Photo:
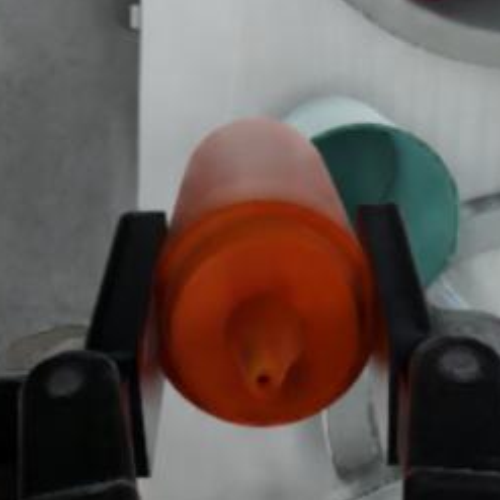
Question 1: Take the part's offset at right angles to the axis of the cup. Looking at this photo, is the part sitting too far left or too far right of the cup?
It's sitting too far left.
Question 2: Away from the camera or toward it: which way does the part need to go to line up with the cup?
away
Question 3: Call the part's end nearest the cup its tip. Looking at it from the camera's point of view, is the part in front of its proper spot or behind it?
front
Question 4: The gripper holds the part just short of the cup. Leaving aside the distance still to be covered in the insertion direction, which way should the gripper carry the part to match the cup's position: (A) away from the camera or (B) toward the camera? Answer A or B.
A
